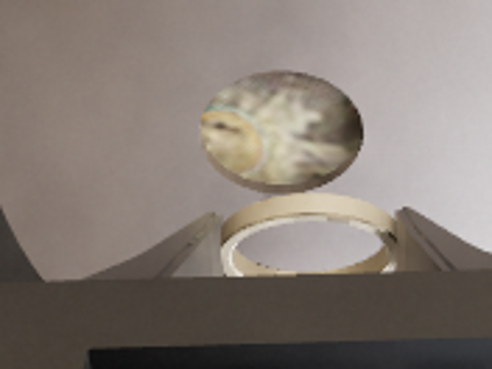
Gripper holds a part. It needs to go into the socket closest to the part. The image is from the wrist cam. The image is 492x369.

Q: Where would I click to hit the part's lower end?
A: (309, 237)
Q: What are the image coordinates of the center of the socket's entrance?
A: (281, 134)
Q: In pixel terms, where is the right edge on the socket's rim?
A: (364, 135)
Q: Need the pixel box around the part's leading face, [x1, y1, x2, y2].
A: [218, 192, 400, 276]
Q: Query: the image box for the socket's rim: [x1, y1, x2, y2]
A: [199, 71, 363, 194]
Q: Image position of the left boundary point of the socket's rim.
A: (198, 134)
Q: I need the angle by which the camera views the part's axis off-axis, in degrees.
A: 66°
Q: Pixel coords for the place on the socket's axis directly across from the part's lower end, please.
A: (278, 227)
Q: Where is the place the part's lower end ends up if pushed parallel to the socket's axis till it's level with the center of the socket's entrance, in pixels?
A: (309, 144)
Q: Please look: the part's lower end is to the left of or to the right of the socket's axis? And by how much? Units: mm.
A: Right, 5.2 mm
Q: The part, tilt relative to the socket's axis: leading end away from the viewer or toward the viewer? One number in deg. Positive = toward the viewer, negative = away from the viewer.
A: 14
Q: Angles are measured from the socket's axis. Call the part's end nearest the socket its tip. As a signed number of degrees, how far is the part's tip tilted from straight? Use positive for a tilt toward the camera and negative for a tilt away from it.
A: +14°
